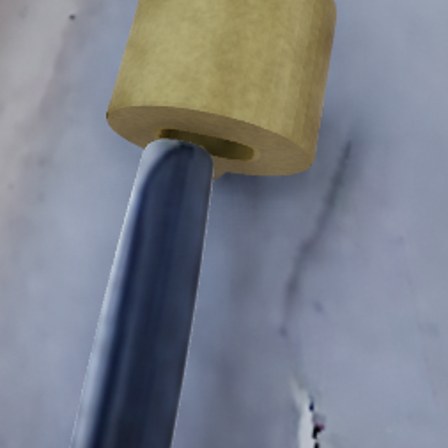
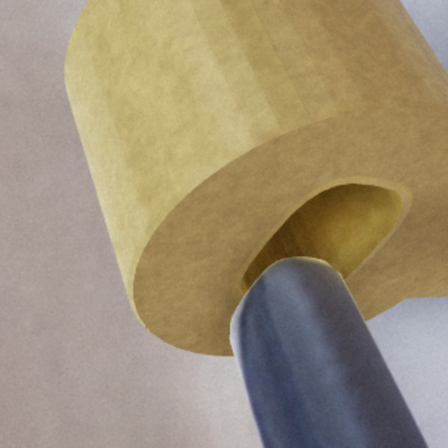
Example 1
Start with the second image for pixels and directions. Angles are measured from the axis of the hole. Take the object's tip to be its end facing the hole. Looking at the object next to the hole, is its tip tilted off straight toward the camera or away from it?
Its tip is tilted off away from the camera.
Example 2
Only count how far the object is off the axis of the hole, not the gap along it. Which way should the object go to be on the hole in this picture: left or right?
right
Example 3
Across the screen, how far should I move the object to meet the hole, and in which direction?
5 mm to the right
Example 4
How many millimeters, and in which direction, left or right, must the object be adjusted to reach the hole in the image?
5 mm, right
